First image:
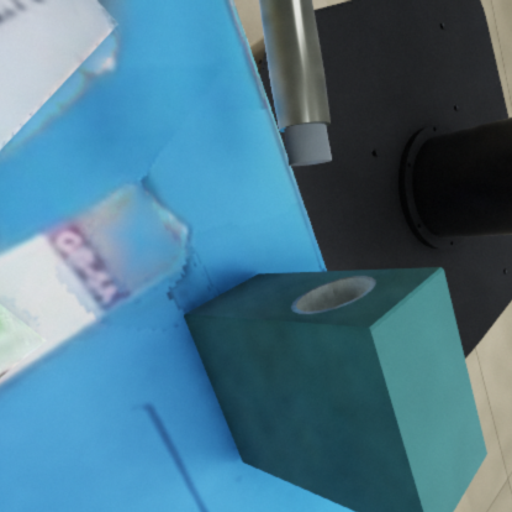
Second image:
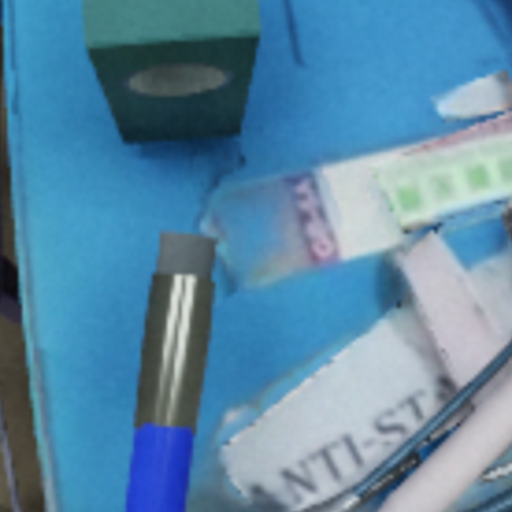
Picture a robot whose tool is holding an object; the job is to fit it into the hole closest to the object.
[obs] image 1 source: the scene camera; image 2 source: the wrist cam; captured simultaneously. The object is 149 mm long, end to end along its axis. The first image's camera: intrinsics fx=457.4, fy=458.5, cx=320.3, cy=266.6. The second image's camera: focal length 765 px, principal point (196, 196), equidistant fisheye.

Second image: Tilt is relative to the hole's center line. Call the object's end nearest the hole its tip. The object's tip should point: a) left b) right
a

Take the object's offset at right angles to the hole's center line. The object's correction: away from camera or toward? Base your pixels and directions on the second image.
Away from the camera.
